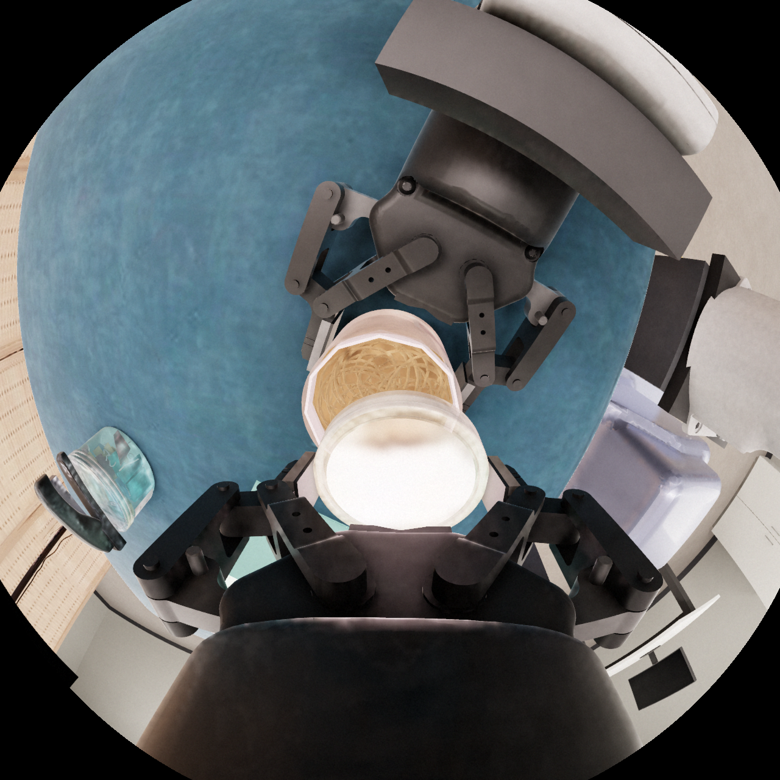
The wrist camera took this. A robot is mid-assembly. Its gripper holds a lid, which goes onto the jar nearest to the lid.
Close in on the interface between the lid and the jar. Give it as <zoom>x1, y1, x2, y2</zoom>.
<zoom>220, 290, 520, 590</zoom>
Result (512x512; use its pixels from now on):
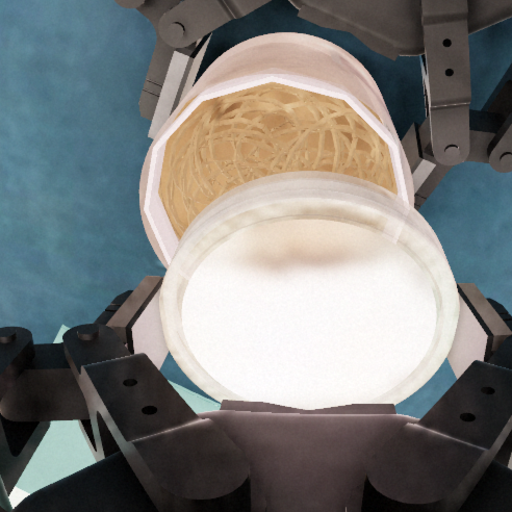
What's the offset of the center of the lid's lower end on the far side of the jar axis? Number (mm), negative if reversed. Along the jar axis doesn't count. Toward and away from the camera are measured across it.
+26.6
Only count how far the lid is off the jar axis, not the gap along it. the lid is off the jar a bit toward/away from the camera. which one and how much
away, 26.6 mm
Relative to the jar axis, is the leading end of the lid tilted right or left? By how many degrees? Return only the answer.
Right, 2°
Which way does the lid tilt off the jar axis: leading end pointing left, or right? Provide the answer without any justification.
Right
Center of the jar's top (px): x=271, y=210
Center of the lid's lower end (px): x=309, y=300
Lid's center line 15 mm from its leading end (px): x=308, y=333
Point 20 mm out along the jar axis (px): x=267, y=248
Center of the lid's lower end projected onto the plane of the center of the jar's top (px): x=309, y=287
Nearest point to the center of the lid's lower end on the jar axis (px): x=270, y=220
